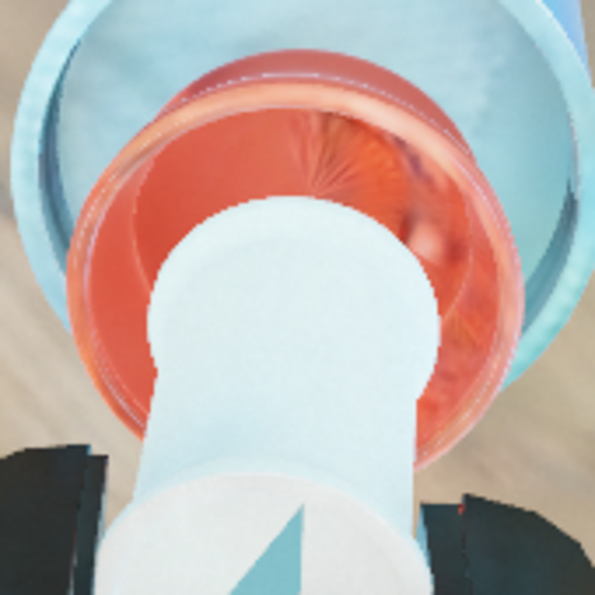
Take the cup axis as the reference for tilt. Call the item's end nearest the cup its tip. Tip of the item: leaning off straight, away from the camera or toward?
Toward
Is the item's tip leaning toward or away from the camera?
It's leaning toward the camera.
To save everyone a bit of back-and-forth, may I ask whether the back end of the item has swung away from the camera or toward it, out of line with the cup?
Away
